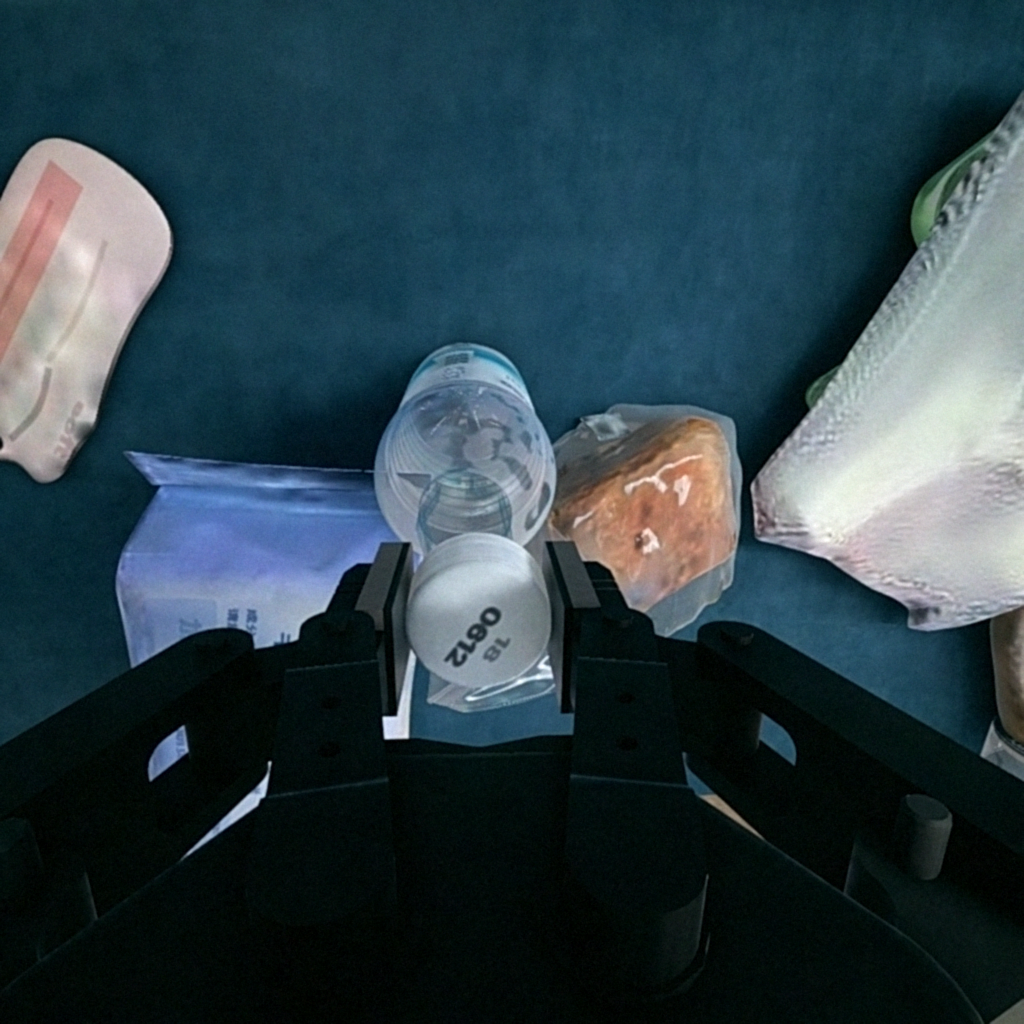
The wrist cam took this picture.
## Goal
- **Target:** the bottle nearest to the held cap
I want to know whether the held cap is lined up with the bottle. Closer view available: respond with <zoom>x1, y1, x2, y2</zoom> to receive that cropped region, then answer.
<zoom>390, 440, 620, 670</zoom>
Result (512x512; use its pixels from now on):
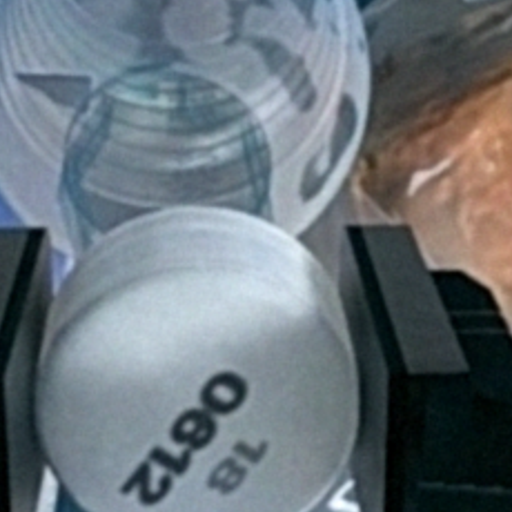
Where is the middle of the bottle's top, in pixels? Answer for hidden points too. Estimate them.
(166, 211)
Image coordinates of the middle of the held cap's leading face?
(196, 338)
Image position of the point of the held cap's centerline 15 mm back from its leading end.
(197, 414)
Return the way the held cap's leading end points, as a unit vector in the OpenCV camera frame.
[-0.05, -0.36, 0.93]
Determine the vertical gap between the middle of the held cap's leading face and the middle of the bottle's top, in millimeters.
23.4 mm
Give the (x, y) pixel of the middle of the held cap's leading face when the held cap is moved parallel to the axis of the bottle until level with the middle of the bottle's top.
(194, 243)
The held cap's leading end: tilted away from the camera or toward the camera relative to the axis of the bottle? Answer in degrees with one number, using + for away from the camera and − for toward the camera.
1
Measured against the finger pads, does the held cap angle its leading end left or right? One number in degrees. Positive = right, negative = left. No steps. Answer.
0
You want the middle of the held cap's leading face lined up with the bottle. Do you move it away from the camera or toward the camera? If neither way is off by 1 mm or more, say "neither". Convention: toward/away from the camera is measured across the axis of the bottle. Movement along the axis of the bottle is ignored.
Toward
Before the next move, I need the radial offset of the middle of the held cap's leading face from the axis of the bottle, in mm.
5.1 mm
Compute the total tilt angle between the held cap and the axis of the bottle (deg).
1°
